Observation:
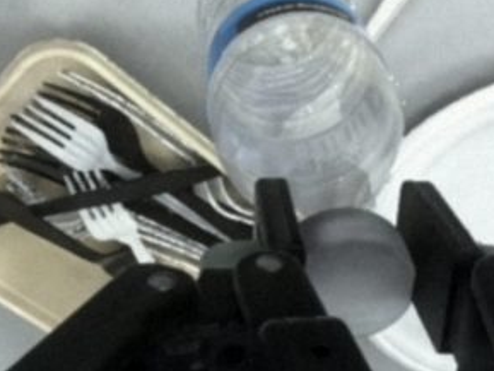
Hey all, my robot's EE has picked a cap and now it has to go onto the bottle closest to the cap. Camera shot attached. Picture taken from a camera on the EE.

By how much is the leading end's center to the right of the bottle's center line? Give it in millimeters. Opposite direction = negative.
-1

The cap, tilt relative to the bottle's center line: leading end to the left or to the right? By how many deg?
0 deg

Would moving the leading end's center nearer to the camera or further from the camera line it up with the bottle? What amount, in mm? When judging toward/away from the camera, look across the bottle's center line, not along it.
further, 6 mm

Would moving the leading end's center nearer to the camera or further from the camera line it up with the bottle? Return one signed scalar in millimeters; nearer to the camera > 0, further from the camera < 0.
-6

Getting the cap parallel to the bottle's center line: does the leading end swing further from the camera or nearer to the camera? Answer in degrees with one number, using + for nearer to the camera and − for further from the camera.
-1
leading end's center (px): [339, 257]
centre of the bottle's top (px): [329, 213]
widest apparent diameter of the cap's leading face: 130 px
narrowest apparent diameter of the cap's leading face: 99 px
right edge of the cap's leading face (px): [403, 241]
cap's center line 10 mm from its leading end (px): [347, 286]
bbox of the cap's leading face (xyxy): [275, 205, 404, 305]
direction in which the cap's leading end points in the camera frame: [0.00, -0.51, 0.86]
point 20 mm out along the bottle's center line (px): [343, 261]
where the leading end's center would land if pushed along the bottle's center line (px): [322, 196]
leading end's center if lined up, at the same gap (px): [347, 277]
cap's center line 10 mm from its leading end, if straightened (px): [347, 286]
